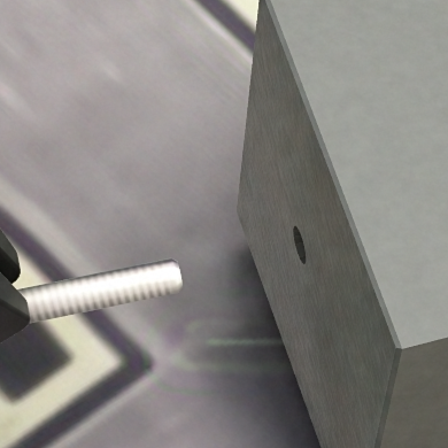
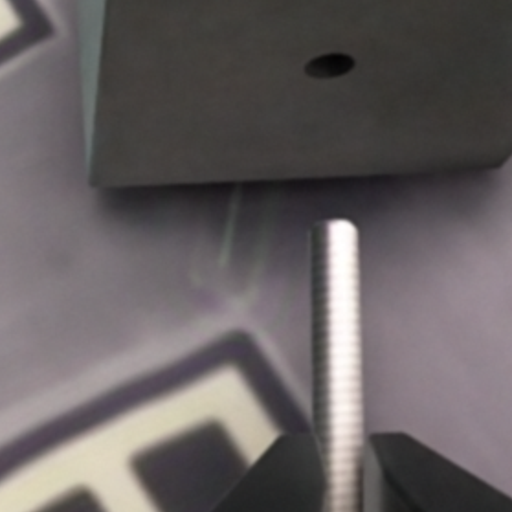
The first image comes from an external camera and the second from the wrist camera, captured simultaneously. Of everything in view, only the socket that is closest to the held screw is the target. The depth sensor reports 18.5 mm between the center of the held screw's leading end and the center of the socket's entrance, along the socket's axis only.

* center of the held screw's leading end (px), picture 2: (332, 224)
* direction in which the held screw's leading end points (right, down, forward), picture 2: [0.00, -0.95, 0.30]
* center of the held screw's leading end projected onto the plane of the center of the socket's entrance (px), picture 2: (309, 79)
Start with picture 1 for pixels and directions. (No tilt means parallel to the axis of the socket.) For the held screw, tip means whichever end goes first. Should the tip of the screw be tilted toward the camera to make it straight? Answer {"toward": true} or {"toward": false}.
{"toward": false}
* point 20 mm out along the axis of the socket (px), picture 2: (356, 226)
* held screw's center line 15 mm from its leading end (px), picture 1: (84, 294)
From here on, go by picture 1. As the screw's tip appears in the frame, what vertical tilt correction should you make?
Tip tilted up
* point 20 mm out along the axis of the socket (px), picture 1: (174, 276)
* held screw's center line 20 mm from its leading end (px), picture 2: (337, 402)
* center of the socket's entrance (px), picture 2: (329, 66)
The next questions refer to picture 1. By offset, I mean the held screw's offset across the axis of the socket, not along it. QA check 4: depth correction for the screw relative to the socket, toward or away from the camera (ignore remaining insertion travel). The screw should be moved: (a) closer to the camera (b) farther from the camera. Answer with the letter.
a
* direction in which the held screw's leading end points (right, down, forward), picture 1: [0.98, -0.20, 0.02]
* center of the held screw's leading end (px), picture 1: (180, 274)
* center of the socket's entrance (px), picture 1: (299, 244)
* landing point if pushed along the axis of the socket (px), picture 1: (294, 245)
